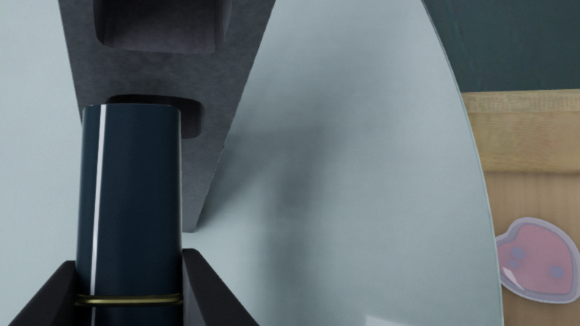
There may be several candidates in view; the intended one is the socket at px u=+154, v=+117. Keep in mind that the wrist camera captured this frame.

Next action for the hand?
Swing the held object's tail end 3.5 degrees left and 14.4 degrees towards the camera, pivoting on its leading end. Move the held object 5.3 mm right and 13.3 mm away from the camera. Then slide it straight in.
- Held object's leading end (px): [132, 113]
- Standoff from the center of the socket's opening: 6.1 mm
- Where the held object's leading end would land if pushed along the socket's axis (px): [134, 89]
